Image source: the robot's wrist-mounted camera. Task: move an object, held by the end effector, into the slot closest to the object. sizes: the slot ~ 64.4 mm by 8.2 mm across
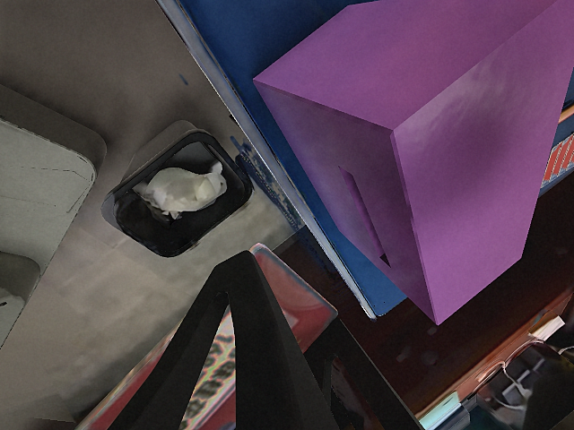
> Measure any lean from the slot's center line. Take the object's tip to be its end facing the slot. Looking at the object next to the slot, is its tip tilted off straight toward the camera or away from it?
Its tip is tilted off away from the camera.
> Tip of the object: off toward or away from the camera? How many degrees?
Away, 2°
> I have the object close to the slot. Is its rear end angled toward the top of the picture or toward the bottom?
Bottom
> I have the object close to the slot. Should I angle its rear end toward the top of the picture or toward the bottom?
Top
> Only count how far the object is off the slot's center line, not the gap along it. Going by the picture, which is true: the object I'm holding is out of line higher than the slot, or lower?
lower
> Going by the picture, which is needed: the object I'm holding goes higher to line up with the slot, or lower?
higher
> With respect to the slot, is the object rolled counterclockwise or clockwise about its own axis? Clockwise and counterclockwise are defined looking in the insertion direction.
Counterclockwise
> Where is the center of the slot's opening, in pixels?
[369, 225]
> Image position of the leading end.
[305, 282]
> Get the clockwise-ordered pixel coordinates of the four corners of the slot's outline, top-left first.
[337, 165], [352, 174], [391, 268], [379, 257]
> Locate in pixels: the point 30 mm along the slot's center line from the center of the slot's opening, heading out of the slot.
[312, 271]
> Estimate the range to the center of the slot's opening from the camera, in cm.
11.3 cm
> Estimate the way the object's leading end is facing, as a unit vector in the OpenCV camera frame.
[0.70, -0.71, 0.08]
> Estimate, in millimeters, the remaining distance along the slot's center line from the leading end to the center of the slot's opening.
34.6 mm
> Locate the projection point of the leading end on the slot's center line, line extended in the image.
[303, 278]
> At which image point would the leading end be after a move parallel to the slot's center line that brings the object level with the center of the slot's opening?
[373, 228]
